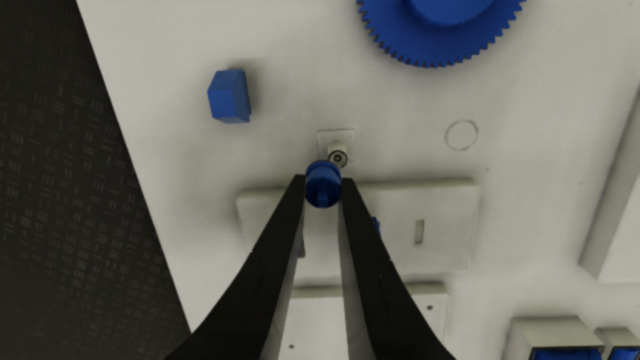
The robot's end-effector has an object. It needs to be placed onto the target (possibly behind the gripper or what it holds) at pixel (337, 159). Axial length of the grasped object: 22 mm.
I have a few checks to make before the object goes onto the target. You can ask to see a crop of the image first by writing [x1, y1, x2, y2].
[270, 140, 370, 240]
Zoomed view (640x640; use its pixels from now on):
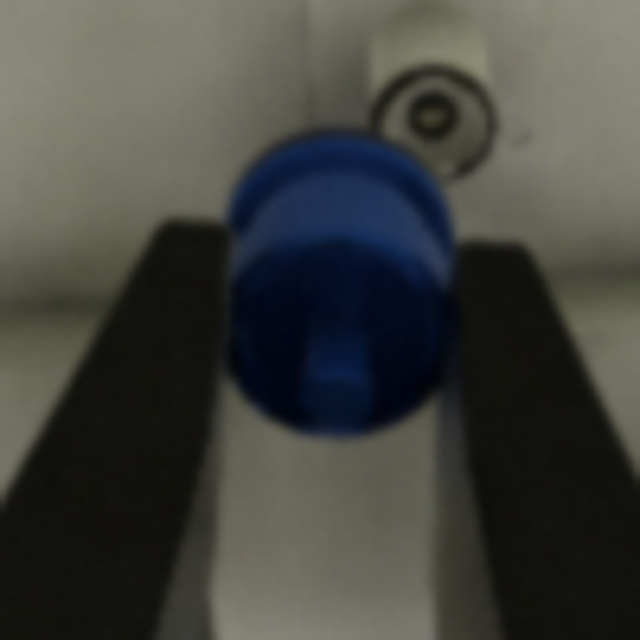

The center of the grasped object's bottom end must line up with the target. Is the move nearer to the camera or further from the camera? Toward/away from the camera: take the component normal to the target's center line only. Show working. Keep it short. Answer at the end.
Leading end at [338, 230], target at [433, 127]
Gap along the axis ≈ 6.8 mm
Pushed straight on, it lands at [340, 190]
Its miss has a component of 61.3 px further from the camera
Scale that way ≈ 14.0 px/mm
Offset = 61.3 / 14.0 = 4.4 mm
So: Nearer

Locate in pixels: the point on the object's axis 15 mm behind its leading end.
[337, 339]

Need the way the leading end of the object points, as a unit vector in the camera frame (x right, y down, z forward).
[0.01, -0.43, 0.90]

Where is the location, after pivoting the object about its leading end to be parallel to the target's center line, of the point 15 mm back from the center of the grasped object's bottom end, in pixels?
[334, 334]
